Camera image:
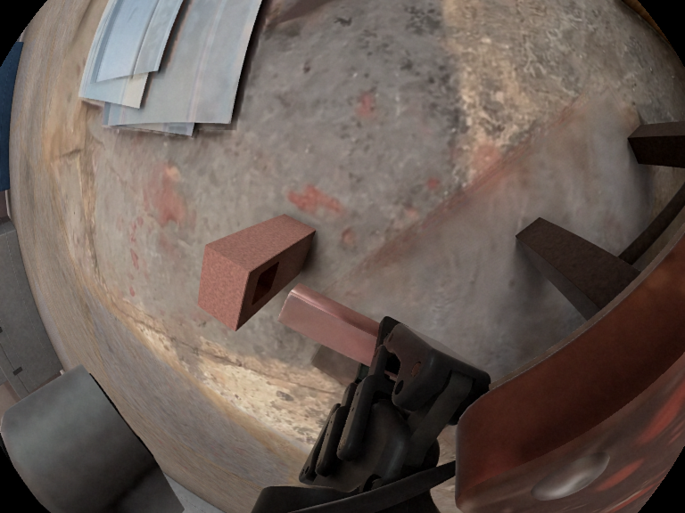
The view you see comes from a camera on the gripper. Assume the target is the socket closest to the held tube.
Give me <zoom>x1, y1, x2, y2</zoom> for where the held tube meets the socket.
<zoom>190, 210, 380, 400</zoom>
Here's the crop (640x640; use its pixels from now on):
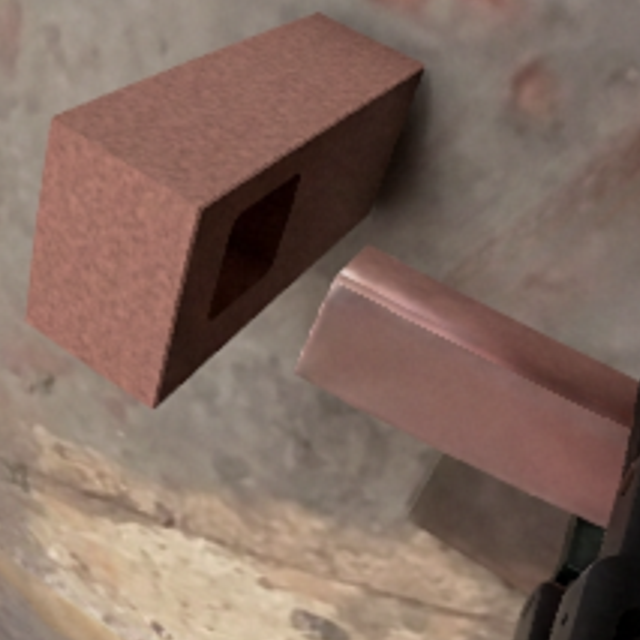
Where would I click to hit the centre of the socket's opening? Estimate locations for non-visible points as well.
x=254, y=245
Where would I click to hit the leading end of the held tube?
x=331, y=307
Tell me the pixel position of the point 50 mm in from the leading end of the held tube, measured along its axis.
x=552, y=420
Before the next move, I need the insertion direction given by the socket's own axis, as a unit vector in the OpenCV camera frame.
[-0.89, -0.45, 0.11]
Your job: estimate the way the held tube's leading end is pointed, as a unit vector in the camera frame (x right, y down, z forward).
[-0.89, -0.45, 0.03]
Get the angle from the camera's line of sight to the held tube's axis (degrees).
82 deg
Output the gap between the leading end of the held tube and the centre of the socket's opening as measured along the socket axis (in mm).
19.2 mm
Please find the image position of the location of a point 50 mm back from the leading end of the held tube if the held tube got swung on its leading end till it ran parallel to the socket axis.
x=552, y=424
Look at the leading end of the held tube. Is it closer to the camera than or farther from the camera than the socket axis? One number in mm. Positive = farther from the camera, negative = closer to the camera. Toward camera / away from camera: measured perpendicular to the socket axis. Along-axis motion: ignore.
4.3
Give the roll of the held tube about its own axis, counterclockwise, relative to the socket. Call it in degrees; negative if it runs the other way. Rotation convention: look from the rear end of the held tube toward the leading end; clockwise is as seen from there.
-10
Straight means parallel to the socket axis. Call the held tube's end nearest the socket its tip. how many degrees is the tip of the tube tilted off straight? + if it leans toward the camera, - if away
+4°
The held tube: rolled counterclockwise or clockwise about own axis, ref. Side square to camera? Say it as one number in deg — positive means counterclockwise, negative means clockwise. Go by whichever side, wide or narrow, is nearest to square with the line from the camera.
27
